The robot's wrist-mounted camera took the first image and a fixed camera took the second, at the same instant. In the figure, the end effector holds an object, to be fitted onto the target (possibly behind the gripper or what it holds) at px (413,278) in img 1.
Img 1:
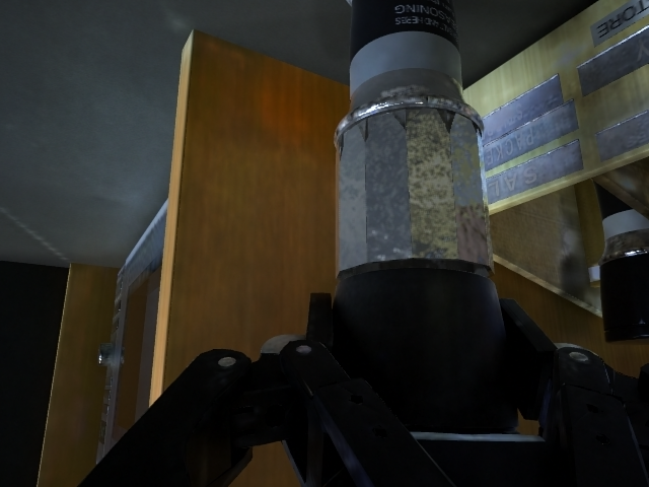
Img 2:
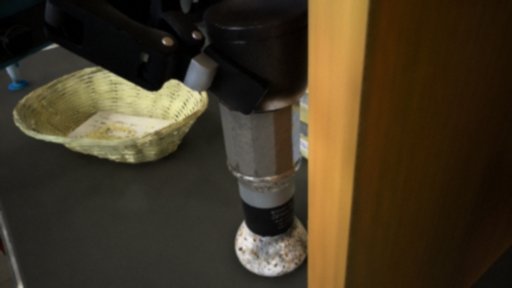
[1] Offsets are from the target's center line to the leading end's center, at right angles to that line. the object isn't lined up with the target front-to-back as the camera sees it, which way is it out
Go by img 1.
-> back, away from the camera
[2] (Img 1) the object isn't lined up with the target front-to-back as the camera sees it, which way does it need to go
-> forward, toward the camera
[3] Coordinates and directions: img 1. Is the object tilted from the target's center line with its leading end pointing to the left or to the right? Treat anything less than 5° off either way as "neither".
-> neither
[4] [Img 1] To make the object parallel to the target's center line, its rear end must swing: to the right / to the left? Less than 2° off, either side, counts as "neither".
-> neither
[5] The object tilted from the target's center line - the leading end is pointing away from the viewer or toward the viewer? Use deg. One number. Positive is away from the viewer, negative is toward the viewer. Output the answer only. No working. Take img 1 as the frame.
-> 1
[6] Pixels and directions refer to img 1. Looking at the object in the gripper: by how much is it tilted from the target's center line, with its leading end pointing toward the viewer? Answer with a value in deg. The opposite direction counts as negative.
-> -1
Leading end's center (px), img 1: [413, 286]
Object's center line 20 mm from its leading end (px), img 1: [415, 348]
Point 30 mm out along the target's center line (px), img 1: [418, 374]
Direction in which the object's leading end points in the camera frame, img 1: [0.03, -0.95, 0.30]
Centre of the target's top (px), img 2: [258, 92]
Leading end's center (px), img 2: [265, 90]
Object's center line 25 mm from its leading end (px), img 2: [261, 51]
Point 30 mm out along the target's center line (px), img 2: [254, 45]
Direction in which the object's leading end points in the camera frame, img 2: [0.10, 0.81, 0.58]
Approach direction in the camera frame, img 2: [0.07, 0.82, 0.56]
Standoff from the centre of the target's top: 1.9 mm
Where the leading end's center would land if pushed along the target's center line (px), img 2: [265, 92]
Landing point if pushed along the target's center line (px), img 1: [412, 281]
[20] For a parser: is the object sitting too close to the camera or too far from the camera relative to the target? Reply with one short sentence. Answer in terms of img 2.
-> It is too close to the camera.
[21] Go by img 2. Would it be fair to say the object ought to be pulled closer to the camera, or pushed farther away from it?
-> pushed
